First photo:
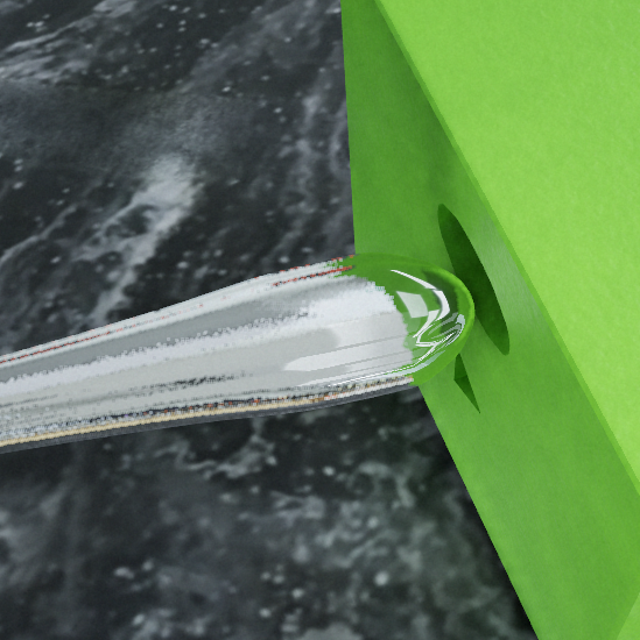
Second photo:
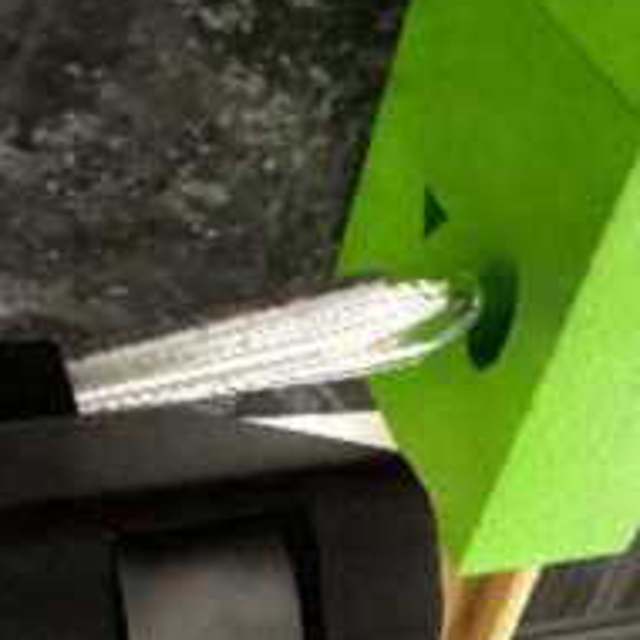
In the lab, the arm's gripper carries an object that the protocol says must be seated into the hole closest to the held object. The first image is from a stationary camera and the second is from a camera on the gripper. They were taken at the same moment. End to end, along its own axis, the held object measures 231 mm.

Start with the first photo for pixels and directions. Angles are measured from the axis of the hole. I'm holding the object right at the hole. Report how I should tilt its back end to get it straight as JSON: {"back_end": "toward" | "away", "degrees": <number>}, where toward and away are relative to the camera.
{"back_end": "away", "degrees": 9.1}

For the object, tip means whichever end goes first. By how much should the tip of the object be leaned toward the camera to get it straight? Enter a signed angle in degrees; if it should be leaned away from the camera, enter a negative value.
9.1°

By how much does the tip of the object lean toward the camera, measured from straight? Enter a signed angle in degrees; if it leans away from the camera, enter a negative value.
-9.1°

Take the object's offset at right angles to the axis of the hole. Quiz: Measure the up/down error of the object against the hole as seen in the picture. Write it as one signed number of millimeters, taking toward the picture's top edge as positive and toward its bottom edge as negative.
-3 mm

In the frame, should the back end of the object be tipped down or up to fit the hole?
down

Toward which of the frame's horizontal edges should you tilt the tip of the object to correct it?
Toward the top edge

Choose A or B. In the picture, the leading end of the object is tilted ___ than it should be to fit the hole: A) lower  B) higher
A

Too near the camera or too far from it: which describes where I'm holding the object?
Too far from it.

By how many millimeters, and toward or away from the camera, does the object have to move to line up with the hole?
3 mm toward the camera.
